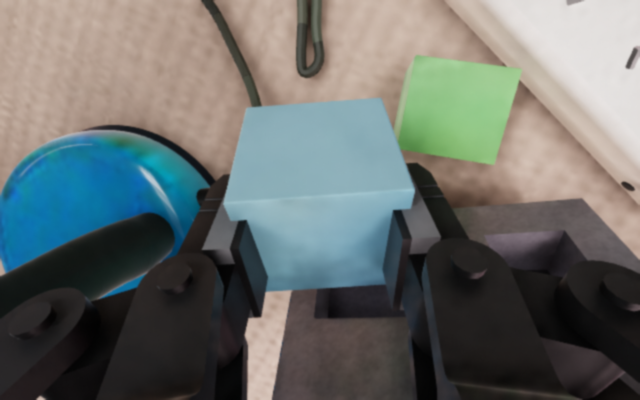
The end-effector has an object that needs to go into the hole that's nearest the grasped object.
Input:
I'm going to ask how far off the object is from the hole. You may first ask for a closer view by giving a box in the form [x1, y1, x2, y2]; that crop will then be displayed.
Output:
[210, 40, 550, 380]
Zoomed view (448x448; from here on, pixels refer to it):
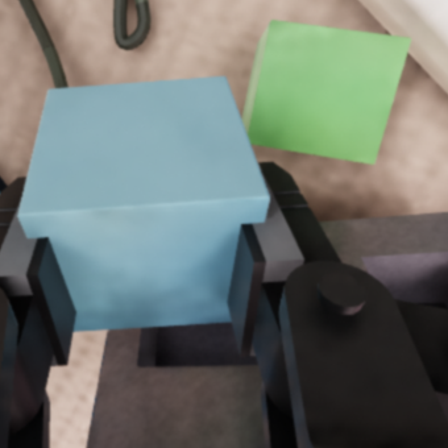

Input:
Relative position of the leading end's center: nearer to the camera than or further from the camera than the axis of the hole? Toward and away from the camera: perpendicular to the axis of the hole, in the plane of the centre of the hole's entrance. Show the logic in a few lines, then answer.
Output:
Leading end at (150, 258), hole at (212, 302)
Gap along the axis ≈ 21.5 mm
Pushed straight in, it lands at (164, 315)
Its miss has a component of 5.0 px nearer to the camera
Scale that way ≈ 3.08 px/mm
Offset = 5.0 / 3.08 = 1.6 mm
So: nearer

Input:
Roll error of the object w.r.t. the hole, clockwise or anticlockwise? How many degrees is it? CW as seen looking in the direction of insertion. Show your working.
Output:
Across its leading end, its midline runs from (75, 263) to (226, 253)
Matched to the hole, that would run from (76, 256) to (227, 260)
So it's rolled about 6° anticlockwise
So: 6 degrees anticlockwise

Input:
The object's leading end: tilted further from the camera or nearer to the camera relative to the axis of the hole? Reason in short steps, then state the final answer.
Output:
Leading end at (150, 258)
30 mm back along its center line: (143, 159)
If it were straight, that would be at (122, 146)
The difference has a component of 13.7 px nearer to the camera
At about 2.74 px/mm, that's 13.7 / 2.74 = 5.0 mm
Its rear end leans asin(5.0 / 30) = 10° that way, so its leading end points further from the camera
So: further

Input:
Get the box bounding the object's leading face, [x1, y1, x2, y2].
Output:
[68, 200, 241, 332]

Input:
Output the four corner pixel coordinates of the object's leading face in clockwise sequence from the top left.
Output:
(80, 209), (214, 200), (241, 322), (68, 332)

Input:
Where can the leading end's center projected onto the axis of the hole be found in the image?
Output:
(204, 244)

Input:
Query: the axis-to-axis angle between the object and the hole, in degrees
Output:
12
